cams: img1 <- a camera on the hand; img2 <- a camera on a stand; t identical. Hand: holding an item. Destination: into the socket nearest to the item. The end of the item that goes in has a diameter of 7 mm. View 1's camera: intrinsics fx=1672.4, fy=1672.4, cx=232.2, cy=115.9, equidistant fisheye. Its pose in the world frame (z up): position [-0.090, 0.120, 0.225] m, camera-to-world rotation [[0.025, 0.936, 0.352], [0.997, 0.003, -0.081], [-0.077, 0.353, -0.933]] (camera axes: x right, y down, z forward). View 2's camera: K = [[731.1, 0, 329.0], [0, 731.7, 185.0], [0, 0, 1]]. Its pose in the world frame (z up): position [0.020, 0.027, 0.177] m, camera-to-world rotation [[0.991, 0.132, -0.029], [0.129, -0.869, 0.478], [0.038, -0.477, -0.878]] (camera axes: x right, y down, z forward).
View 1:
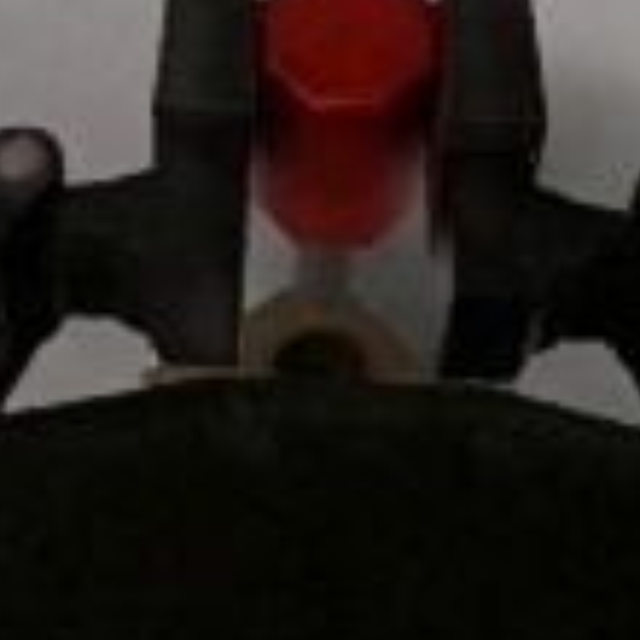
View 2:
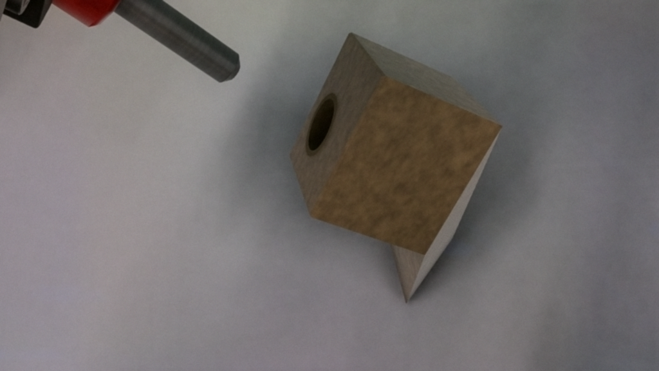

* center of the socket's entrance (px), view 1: [319, 369]
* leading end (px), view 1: [321, 289]
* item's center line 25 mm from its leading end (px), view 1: [332, 189]
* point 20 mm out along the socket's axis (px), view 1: [314, 269]
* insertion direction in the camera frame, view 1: [0.07, 0.69, 0.72]
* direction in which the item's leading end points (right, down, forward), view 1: [0.00, 0.49, 0.87]
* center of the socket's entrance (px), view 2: [320, 124]
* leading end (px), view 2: [234, 72]
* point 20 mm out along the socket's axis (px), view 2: [236, 91]
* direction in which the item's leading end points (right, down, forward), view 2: [0.72, 0.46, 0.51]
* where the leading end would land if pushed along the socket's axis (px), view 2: [331, 110]
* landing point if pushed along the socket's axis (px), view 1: [326, 401]

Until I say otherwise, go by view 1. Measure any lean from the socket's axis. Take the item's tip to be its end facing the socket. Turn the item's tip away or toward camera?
toward

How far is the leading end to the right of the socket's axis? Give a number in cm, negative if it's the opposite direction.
0.07

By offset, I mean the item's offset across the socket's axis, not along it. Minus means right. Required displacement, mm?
0.7 mm

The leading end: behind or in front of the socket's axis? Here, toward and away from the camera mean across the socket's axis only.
in front
